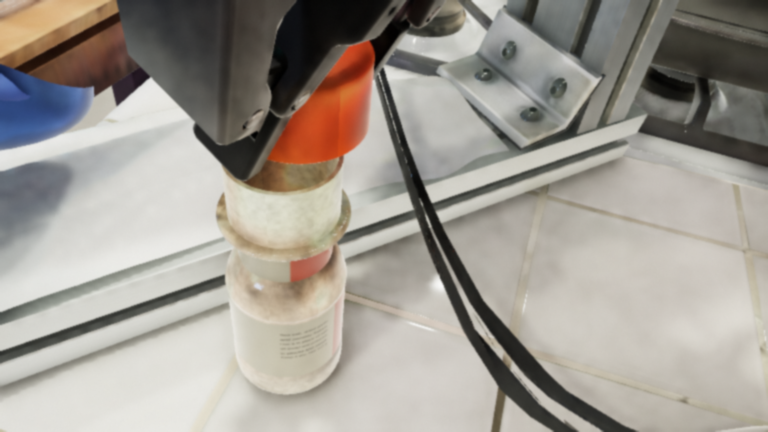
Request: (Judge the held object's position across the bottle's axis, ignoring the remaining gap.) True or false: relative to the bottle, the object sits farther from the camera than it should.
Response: True

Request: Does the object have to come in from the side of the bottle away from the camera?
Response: Yes

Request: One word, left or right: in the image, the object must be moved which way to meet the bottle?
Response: left

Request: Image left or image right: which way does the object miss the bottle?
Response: Image right
